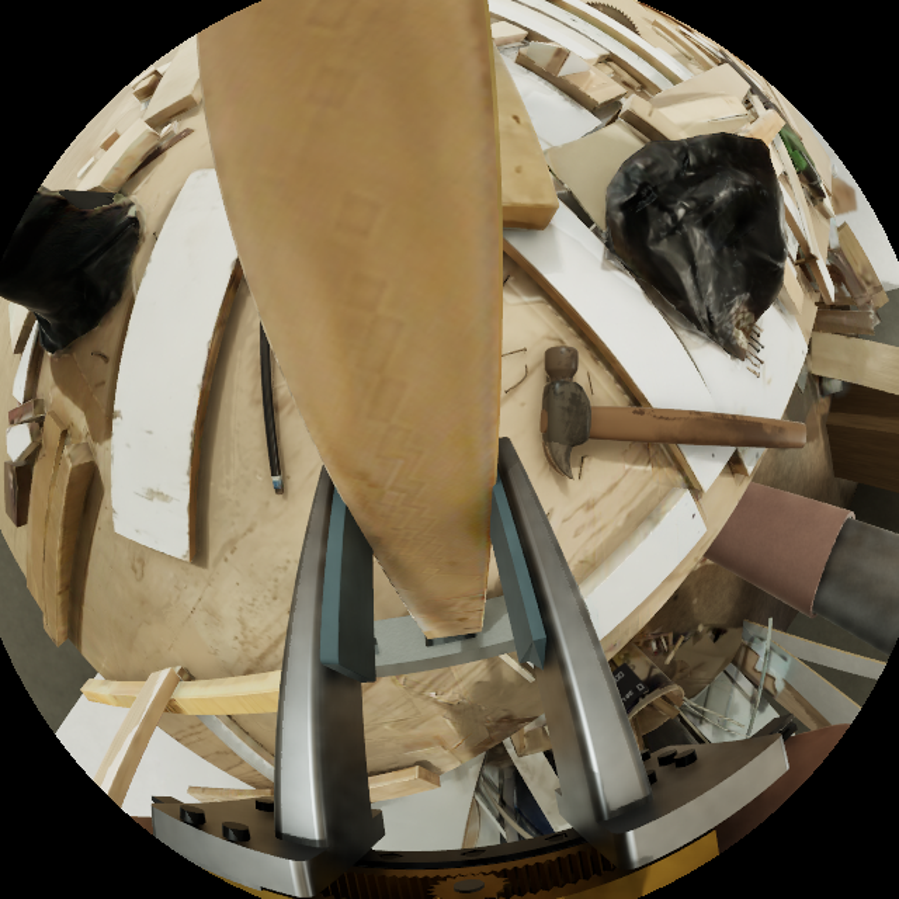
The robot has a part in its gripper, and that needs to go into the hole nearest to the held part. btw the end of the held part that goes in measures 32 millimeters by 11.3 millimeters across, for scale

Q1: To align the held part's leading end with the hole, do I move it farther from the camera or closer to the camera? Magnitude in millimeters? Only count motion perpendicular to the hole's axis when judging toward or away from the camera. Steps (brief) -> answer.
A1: Leading end at [453, 626], hole at [449, 633]
Gap along the axis ≈ 19.7 mm
Pushed straight in, it lands at [455, 635]
Its miss has a component of 2.8 px closer to the camera
Scale that way ≈ 1.46 px/mm
Offset = 2.8 / 1.46 = 1.9 mm
Final answer: Farther, 1.9 mm

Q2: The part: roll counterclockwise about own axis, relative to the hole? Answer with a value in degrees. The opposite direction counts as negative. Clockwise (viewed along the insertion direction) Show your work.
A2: Across its leading end, its midline runs from [426, 630] to [480, 622]
Matched to the hole, that would run from [426, 632] to [480, 620]
So it's rolled about 4° clockwise
Final answer: -4

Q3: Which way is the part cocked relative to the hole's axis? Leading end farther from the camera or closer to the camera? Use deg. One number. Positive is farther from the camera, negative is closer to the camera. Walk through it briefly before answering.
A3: Leading end at [453, 626]
50 mm back along its center line: [447, 604]
If it were straight, that would be at [445, 596]
The difference has a component of 7.9 px closer to the camera
At about 2.02 px/mm, that's 7.9 / 2.02 = 3.9 mm
Its tail end leans asin(3.9 / 50) = 4° that way, so its leading end points farther from the camera
Final answer: 4

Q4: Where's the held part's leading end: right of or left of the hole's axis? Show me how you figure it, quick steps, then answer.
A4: Leading end at [453, 626], hole at [449, 633]
Gap along the axis ≈ 19.7 mm
Pushed straight in, it lands at [455, 635]
Its miss has a component of 5.2 px right
Scale that way ≈ 1.58 px/mm
Offset = 5.2 / 1.58 = 3.3 mm
Final answer: Right

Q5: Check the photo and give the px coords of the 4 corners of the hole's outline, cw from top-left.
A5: [422, 630], [472, 619], [477, 636], [425, 647]

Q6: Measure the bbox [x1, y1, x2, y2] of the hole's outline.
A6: [422, 619, 477, 647]

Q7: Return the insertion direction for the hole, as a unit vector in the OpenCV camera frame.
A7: [0.08, 0.72, 0.69]

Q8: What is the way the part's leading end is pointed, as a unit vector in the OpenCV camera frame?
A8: [0.06, 0.67, 0.74]
